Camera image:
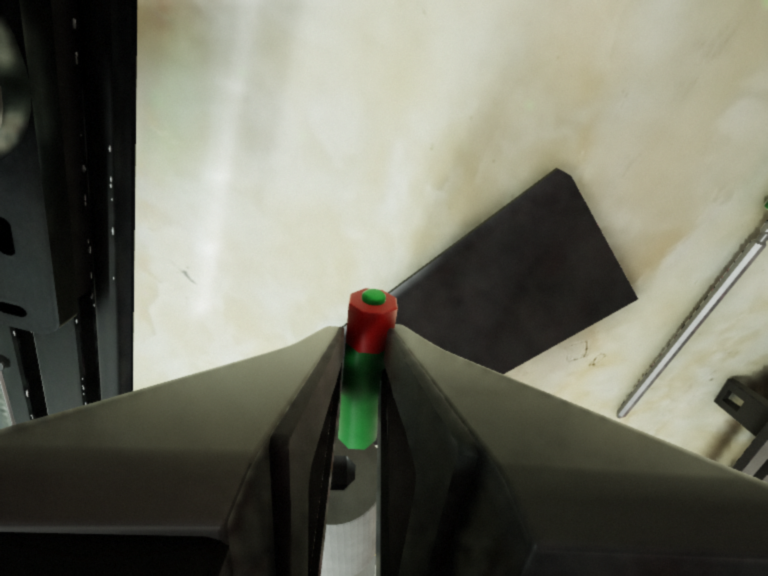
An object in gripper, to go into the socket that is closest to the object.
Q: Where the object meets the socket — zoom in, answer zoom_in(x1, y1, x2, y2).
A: zoom_in(280, 296, 560, 576)
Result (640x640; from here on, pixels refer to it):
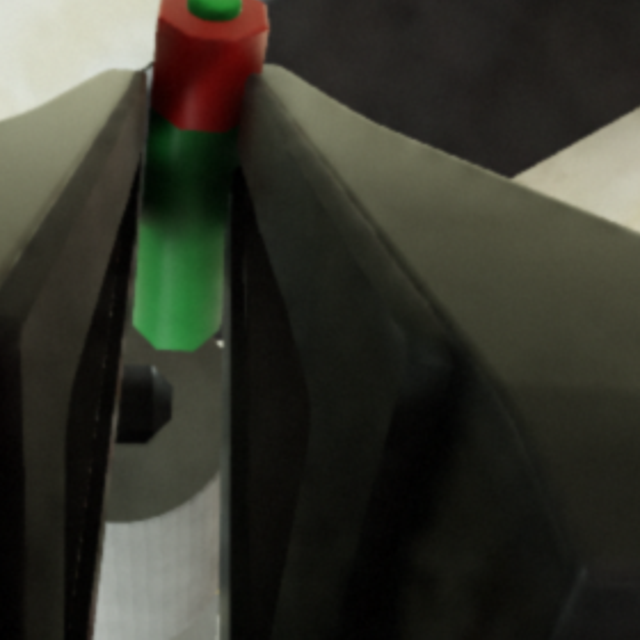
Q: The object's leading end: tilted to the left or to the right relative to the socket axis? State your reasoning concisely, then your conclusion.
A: Leading end at (176, 314)
30 mm back along its center line: (196, 150)
If it were straight, that would be at (177, 153)
The difference has a component of 20.0 px to the right
At about 8.27 px/mm, that's 20.0 / 8.27 = 2.4 mm
Its back end leans asin(2.4 / 30) = 5° that way, so its leading end points to the left
Answer: left
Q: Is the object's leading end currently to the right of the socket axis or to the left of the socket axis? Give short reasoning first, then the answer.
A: Leading end at (176, 314), socket at (132, 402)
Gap along the axis ≈ 27.3 mm
Pushed straight in, it lands at (176, 424)
Its miss has a component of 44.0 px to the right
Scale that way ≈ 6.29 px/mm
Offset = 44.0 / 6.29 = 7.0 mm
Answer: right
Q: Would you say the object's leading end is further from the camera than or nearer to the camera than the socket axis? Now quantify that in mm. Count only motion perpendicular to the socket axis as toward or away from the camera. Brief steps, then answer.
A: Leading end at (176, 314), socket at (132, 402)
Gap along the axis ≈ 27.3 mm
Pushed straight in, it lands at (176, 424)
Its miss has a component of 26.7 px nearer to the camera
Scale that way ≈ 6.19 px/mm
Offset = 26.7 / 6.19 = 4.3 mm
Answer: nearer, 4.3 mm
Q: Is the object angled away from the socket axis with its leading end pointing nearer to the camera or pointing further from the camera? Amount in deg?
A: nearer, 1°
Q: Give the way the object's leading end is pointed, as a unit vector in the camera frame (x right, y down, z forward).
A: [-0.12, 0.87, 0.47]
